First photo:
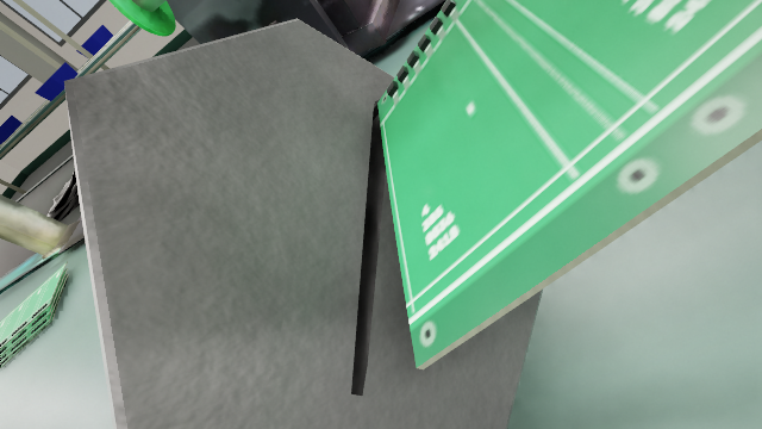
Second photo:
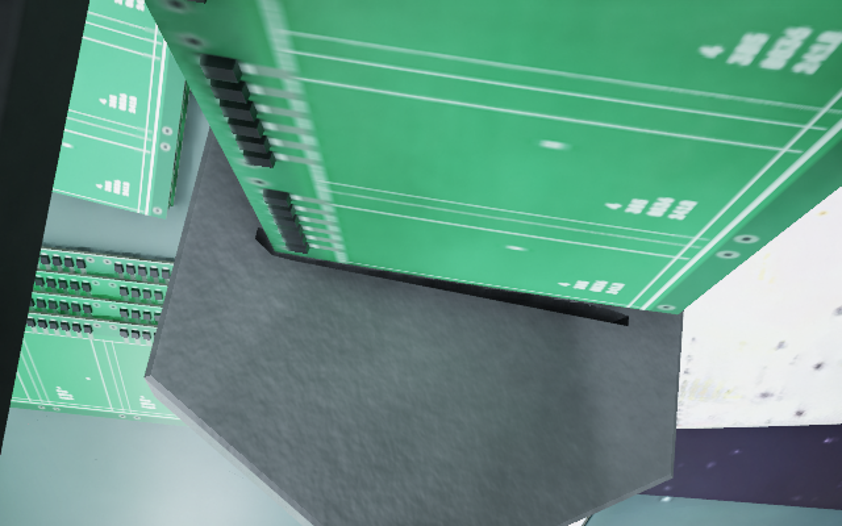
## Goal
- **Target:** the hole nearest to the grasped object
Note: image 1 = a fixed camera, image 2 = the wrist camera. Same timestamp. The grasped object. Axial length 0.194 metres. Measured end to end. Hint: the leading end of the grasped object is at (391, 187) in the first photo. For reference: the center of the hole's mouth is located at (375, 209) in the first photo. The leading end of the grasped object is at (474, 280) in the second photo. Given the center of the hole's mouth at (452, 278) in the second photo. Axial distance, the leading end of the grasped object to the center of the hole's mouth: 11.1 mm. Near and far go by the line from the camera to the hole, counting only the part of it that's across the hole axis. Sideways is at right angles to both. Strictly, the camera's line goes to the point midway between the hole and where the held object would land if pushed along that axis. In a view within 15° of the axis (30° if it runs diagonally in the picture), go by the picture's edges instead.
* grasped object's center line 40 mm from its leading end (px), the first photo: (531, 16)
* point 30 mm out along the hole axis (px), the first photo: (459, 135)
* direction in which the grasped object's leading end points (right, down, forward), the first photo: [-0.55, 0.64, 0.54]
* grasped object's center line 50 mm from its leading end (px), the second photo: (500, 176)
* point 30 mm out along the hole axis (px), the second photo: (503, 240)
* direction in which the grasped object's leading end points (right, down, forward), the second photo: [-0.01, 0.31, 0.95]
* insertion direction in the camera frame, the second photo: [-0.26, 0.24, 0.93]
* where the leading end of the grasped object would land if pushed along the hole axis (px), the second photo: (457, 292)
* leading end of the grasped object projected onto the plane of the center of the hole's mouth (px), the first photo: (365, 210)

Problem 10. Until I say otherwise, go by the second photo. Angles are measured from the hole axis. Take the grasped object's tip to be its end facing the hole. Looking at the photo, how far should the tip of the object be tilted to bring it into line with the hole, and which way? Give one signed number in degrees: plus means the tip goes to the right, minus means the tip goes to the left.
-14.9°

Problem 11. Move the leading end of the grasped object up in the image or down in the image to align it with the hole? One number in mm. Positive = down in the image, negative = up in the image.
-3

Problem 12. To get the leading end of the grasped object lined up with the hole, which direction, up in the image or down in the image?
up

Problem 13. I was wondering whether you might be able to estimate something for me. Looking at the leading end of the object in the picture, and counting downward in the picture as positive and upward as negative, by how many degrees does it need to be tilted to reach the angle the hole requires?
-3.4°

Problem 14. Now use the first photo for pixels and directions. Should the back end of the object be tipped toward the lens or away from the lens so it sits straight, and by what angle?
Toward the lens, 13.3°
